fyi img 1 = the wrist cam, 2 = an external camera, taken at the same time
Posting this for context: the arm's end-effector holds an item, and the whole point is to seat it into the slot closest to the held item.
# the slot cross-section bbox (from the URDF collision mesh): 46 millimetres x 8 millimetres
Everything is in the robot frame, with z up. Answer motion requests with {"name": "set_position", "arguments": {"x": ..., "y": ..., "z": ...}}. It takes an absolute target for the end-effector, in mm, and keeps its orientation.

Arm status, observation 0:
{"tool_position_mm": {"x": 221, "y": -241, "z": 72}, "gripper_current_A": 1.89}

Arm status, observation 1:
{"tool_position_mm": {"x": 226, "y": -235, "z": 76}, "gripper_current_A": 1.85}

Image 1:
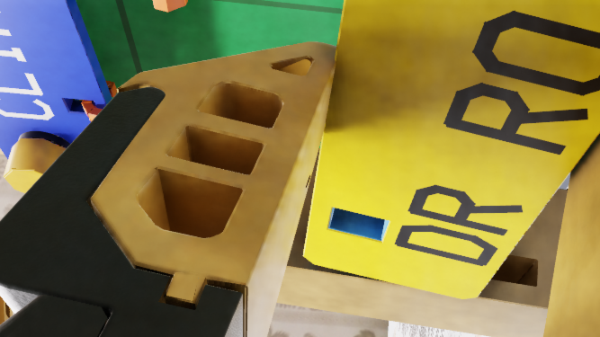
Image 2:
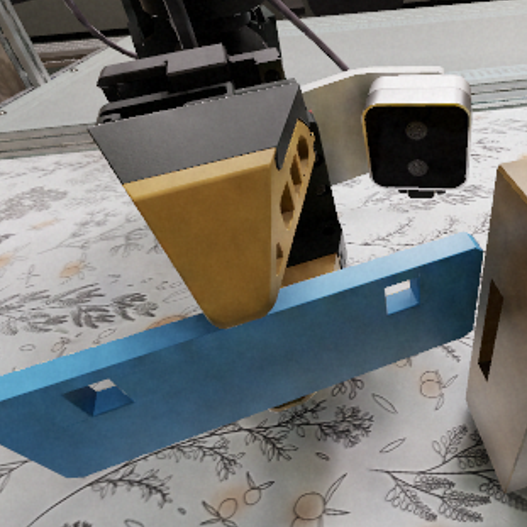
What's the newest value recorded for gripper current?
1.85 A

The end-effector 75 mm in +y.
{"name": "set_position", "arguments": {"x": 226, "y": -160, "z": 76}}
